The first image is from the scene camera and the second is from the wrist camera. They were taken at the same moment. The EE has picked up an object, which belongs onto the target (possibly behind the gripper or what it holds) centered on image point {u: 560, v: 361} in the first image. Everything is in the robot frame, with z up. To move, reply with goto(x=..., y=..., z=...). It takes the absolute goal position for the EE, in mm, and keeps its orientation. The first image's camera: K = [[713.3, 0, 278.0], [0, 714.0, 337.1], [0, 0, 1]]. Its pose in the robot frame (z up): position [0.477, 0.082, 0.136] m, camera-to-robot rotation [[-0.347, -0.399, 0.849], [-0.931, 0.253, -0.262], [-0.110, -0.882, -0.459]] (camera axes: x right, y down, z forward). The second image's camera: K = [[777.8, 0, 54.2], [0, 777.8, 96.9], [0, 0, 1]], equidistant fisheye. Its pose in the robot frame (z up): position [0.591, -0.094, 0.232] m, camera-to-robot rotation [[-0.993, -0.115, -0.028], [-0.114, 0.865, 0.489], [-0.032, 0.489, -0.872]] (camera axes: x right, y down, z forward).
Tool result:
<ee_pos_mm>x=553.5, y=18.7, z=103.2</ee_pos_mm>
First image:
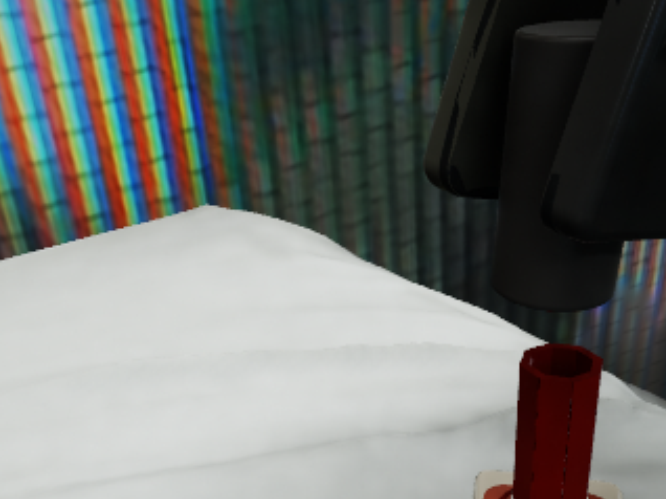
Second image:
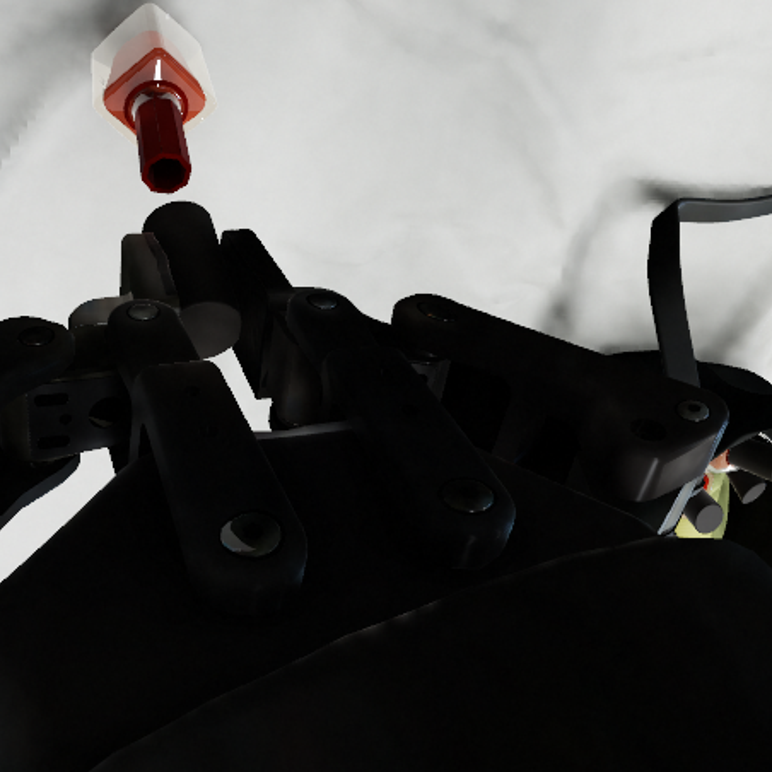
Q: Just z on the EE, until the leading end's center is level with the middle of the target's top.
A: goto(x=553.5, y=18.7, z=88.0)

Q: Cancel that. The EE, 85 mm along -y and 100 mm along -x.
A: goto(x=453.5, y=-66.3, z=103.2)
